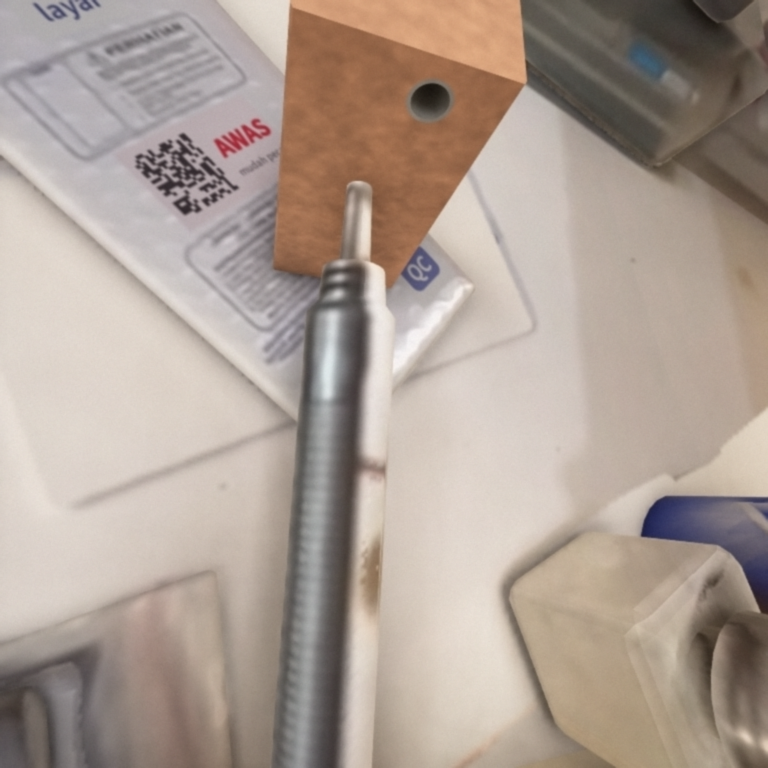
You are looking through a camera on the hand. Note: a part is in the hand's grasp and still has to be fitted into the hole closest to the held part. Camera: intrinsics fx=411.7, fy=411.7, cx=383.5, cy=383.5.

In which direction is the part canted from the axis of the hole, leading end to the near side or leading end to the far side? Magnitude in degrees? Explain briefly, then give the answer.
If it were straight, the part would be seen about 50° from end-on
It's seen about 59° from end-on
Its back end leans 59 - 50 = 9° to the far side, so its leading end points to the near side
=> 9° to the near side
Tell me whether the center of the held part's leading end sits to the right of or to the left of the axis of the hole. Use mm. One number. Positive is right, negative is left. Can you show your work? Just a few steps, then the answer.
Leading end at (359, 188), hole at (430, 102)
Gap along the axis ≈ 7.4 mm
Pushed straight in, it lands at (360, 157)
Its miss has a component of 67.7 px left
Scale that way ≈ 5.34 px/mm
Offset = 67.7 / 5.34 = 12.7 mm
=> -12.7
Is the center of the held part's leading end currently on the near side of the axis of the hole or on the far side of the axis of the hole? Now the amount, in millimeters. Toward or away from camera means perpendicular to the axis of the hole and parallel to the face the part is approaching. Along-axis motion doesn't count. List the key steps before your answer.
Leading end at (359, 188), hole at (430, 102)
Gap along the axis ≈ 7.4 mm
Pushed straight in, it lands at (360, 157)
Its miss has a component of 55.8 px to the far side
Scale that way ≈ 4.52 px/mm
Offset = 55.8 / 4.52 = 12.3 mm
=> 12.3 mm to the far side
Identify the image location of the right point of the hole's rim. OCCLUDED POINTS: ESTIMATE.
(449, 102)
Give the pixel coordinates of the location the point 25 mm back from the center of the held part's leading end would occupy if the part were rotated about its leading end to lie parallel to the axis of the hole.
(354, 304)
